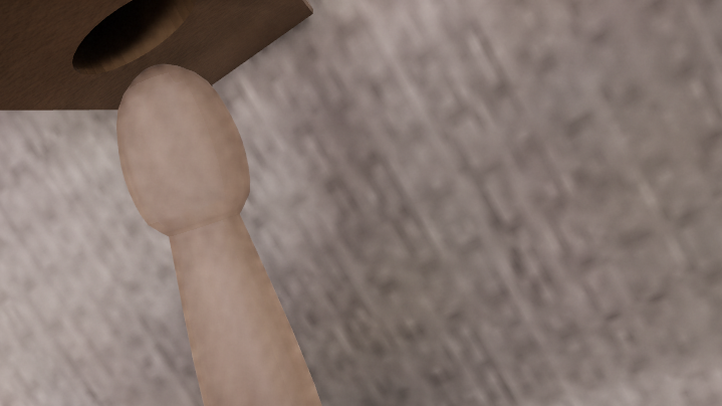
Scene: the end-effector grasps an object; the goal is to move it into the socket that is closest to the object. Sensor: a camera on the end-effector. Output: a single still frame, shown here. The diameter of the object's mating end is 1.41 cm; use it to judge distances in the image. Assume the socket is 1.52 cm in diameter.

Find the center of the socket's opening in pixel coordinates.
(135,33)
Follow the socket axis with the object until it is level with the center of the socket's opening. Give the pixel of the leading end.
(136,38)
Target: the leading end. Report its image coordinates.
(154,69)
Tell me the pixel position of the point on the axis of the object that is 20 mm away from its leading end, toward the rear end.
(209,240)
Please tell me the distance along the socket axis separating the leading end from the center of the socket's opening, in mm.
4
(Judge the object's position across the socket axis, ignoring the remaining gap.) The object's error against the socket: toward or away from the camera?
Away
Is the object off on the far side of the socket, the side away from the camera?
Yes
